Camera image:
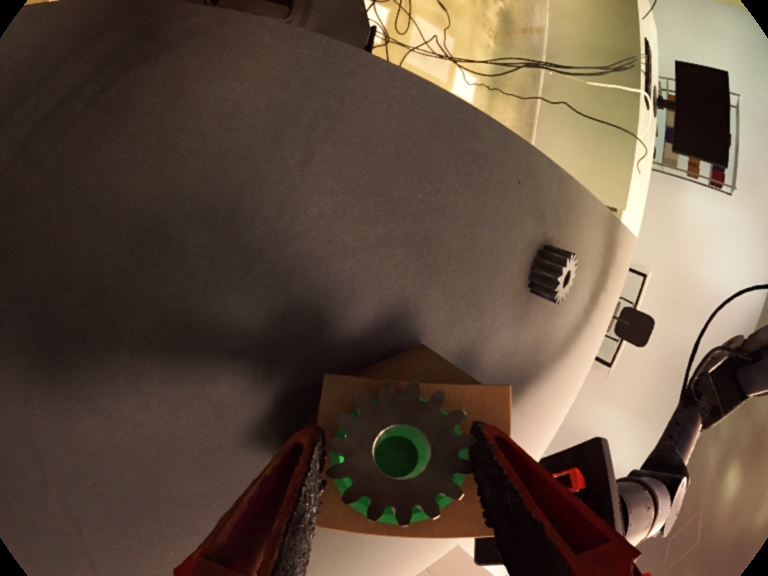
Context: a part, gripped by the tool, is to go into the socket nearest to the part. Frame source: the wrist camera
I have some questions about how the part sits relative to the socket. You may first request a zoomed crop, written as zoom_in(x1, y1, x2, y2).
zoom_in(280, 350, 480, 550)
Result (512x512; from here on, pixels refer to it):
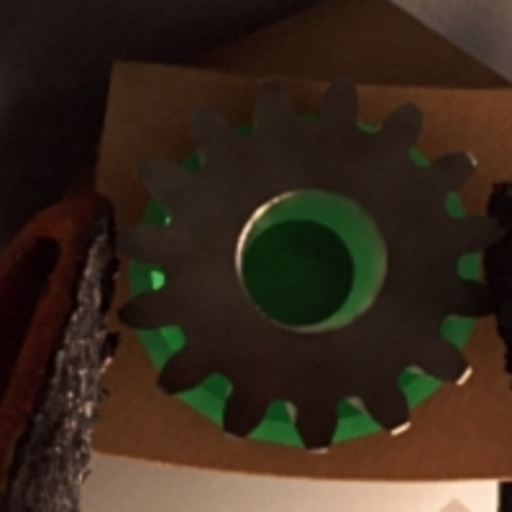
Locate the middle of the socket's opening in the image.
(305, 282)
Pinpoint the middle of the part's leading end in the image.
(298, 273)
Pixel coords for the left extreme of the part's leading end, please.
(139, 269)
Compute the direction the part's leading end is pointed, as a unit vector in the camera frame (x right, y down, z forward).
[-0.02, 0.55, 0.83]
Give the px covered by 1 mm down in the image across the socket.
6.7
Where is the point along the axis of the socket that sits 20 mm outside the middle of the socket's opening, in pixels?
(307, 297)
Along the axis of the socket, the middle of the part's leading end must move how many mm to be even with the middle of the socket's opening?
Unclear when looking along the axis: probably 0 to 11 mm. A side view would help.
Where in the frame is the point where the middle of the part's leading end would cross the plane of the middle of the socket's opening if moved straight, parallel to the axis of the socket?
(297, 269)
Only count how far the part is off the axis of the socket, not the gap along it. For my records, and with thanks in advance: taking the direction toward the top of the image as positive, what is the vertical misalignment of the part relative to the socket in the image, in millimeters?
+2 mm
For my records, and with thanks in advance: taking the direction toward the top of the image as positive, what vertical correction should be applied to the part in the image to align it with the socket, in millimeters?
-2 mm
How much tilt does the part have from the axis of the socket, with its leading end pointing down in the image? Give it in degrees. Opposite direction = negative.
8
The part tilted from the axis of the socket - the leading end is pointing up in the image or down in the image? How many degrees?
Down, 8°
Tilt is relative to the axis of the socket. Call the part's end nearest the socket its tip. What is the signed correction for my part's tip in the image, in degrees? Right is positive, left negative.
3°
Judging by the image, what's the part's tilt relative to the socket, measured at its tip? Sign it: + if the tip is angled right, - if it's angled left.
-3°
